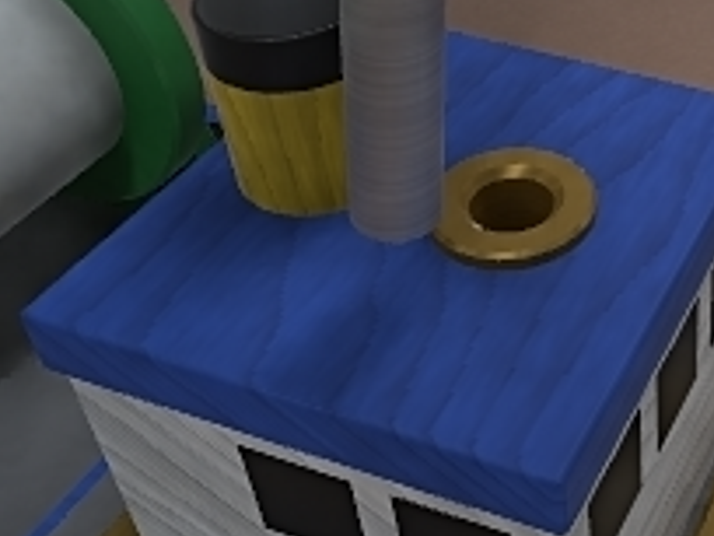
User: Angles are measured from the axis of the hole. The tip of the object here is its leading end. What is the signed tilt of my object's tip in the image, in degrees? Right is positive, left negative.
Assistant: -6.9°
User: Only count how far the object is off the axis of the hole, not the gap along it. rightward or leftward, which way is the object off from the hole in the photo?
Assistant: leftward
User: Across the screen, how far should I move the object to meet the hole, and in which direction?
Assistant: 10.7 mm to the right
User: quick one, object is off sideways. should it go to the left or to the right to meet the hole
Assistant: to the right
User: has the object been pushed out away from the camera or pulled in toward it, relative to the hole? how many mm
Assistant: pulled in toward the camera, 8.6 mm
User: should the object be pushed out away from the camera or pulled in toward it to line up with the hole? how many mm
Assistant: pushed out away from the camera, 8.6 mm
